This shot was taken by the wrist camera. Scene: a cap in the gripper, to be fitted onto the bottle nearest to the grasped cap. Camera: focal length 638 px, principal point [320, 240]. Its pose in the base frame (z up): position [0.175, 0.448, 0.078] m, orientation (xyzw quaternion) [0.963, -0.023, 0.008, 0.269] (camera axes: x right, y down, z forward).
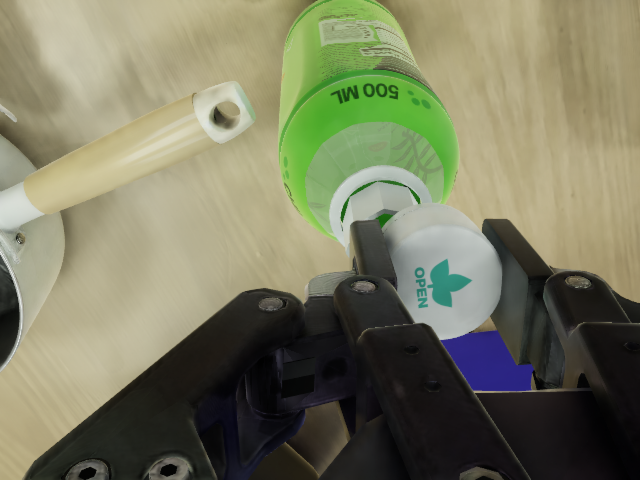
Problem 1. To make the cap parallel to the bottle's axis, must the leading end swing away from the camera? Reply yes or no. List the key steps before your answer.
Leading end at [427, 256]
20 mm back along its center line: [442, 283]
If it were straight, that would be at [441, 301]
The difference has a component of 15.6 px towards the camera
At about 3.33 px/mm, that's 15.6 / 3.33 = 4.7 mm
Its rear end leans asin(4.7 / 20) = 14° that way, so its leading end points away from the camera
=> No
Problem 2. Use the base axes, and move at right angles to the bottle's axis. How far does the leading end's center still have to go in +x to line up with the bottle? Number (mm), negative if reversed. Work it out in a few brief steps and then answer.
Move right ≈ -9.6 mm, along [0.97, 0.25, 0.00]
Move away from the camera ≈ 0.5 mm, along [0.25, -0.97, 0.00]
x: -9.6 × 0.97 + 0.5 × 0.25 = -9.2 mm
=> -9.2
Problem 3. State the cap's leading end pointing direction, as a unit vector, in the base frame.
[0.01, -0.24, -0.97]
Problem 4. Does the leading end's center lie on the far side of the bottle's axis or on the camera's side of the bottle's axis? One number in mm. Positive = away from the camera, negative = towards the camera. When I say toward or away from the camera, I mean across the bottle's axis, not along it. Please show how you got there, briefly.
Leading end at [427, 256], bottle at [388, 246]
Gap along the axis ≈ 10.5 mm
Pushed straight on, it lands at [421, 236]
Its miss has a component of 1.4 px towards the camera
Scale that way ≈ 2.98 px/mm
Offset = 1.4 / 2.98 = 0.5 mm
=> -0.5
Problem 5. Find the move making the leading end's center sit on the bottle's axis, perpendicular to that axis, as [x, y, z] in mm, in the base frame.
[-9.2, -2.9, 0.0]
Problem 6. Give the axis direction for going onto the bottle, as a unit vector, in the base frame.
[0.00, 0.00, -1.00]
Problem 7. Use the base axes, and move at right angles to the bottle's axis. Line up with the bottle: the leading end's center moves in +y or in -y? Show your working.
Move right ≈ -9.6 mm, along [0.97, 0.25, 0.00]
Move away from the camera ≈ 0.5 mm, along [0.25, -0.97, 0.00]
y: -9.6 × 0.25 + 0.5 × -0.97 = -2.9 mm
=> -y
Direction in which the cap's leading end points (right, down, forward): [-0.01, -0.30, 0.96]
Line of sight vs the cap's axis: 21°
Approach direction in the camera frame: [-0.03, -0.52, 0.86]
